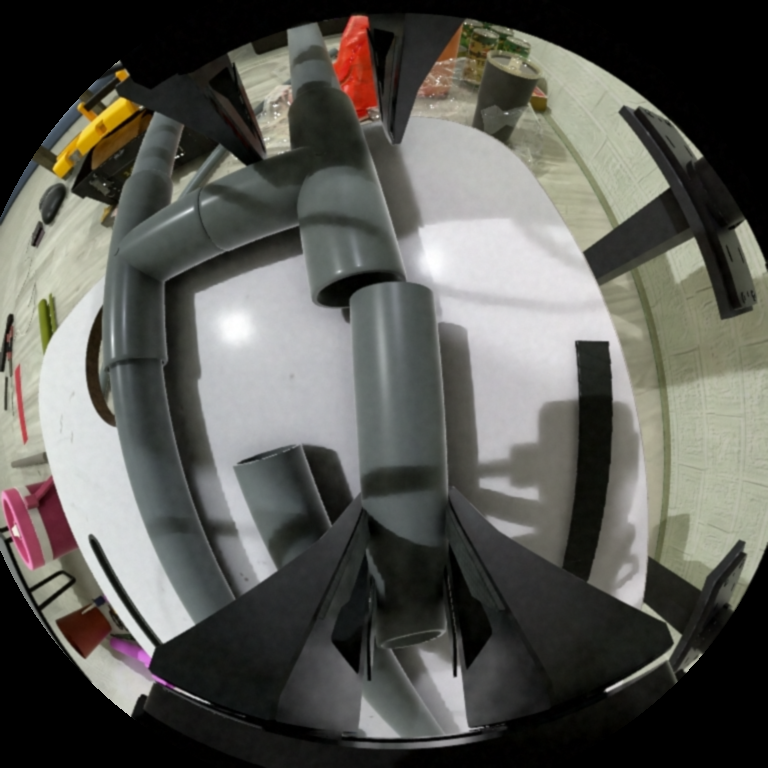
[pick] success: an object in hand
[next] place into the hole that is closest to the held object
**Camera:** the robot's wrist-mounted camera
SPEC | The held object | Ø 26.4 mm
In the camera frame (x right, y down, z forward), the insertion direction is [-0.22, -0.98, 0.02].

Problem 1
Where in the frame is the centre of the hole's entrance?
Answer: (359, 290)

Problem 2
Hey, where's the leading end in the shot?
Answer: (391, 298)

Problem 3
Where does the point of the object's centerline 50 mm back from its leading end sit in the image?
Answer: (402, 460)

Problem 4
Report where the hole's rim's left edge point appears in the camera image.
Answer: (318, 301)

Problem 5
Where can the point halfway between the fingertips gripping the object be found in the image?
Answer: (405, 505)

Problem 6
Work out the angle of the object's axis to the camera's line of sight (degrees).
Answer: 69 deg

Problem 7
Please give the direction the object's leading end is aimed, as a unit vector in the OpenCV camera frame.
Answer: [-0.06, -1.00, 0.07]

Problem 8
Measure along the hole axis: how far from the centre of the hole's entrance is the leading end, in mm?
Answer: 5.8 mm

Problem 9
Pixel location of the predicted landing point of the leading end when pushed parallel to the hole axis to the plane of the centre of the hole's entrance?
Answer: (387, 281)

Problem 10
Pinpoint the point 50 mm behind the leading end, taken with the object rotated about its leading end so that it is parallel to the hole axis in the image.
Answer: (427, 455)

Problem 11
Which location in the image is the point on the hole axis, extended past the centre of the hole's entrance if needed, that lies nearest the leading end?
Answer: (363, 307)

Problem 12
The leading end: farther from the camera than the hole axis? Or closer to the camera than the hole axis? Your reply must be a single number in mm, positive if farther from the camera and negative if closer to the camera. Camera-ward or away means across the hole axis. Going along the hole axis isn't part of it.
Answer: -2.6

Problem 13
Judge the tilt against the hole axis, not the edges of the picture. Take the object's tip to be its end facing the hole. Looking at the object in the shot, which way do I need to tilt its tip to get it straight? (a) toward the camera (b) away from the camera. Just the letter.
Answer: a

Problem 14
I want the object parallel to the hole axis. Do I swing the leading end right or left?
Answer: left

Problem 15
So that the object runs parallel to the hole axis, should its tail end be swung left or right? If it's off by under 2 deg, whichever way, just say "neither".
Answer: right
